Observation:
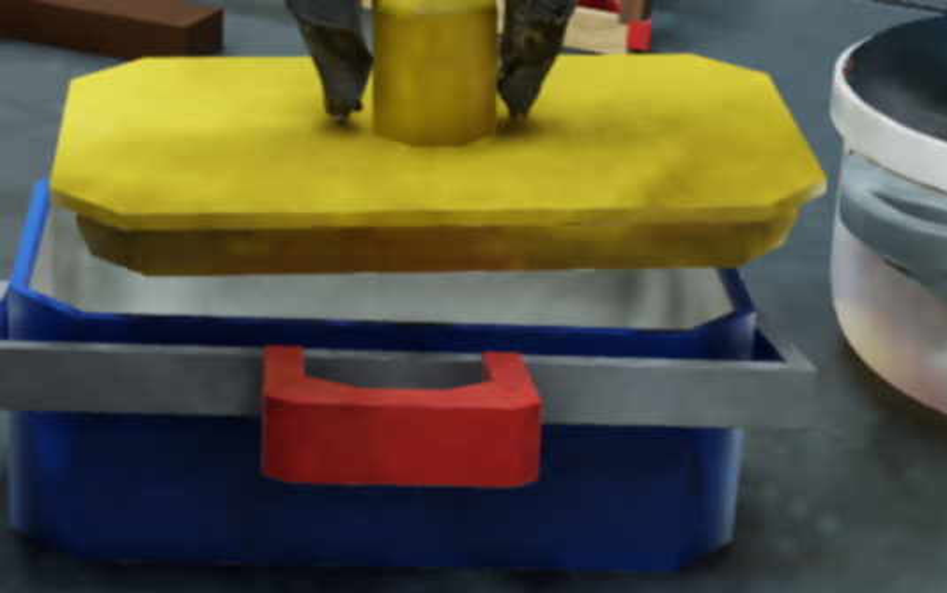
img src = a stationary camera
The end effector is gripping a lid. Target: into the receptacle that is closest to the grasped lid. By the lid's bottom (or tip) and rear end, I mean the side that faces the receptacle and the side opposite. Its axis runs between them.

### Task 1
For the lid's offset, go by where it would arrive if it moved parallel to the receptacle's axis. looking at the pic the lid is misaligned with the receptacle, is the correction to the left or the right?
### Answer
to the left
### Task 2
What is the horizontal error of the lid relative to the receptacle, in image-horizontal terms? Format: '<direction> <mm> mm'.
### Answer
right 8.2 mm
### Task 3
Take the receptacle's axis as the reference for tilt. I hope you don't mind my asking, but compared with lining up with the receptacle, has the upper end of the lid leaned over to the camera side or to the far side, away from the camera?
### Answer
Camera side
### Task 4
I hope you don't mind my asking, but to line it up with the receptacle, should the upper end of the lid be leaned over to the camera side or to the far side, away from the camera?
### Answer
Far side
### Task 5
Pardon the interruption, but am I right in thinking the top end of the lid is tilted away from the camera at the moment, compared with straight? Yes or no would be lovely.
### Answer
No
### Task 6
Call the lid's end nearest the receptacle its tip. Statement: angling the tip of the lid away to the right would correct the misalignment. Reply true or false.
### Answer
false
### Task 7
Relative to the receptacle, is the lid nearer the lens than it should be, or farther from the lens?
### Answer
Nearer
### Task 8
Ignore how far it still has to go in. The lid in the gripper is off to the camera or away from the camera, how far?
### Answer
To the camera, 8.4 mm.
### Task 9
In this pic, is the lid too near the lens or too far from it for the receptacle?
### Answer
Too near
